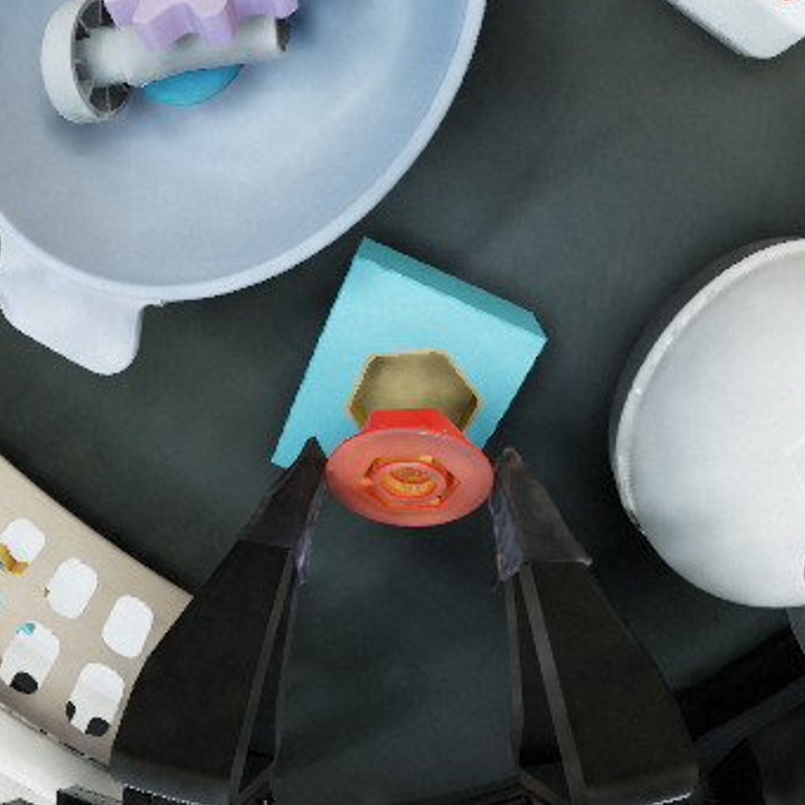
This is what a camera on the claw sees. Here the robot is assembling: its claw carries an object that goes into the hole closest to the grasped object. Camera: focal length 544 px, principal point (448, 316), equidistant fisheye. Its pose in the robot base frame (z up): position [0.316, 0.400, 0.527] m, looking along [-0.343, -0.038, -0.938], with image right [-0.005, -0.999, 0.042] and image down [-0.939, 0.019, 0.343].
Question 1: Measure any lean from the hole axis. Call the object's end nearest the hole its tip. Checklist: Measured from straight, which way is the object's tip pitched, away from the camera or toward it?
The tip is pitched 16.9° toward the camera.
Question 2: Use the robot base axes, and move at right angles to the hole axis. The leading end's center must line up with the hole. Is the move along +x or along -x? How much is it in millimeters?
0 mm
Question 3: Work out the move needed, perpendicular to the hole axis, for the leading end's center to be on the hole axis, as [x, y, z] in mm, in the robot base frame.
[0.0, -0.3, 0.0]
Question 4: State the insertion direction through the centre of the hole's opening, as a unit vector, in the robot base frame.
[0.00, 0.00, -1.00]
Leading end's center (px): (410, 442)
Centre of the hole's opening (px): (413, 406)
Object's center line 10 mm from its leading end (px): (409, 477)
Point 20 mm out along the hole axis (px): (412, 448)
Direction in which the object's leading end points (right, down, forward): [-0.01, -0.60, 0.80]
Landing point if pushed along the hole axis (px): (412, 406)
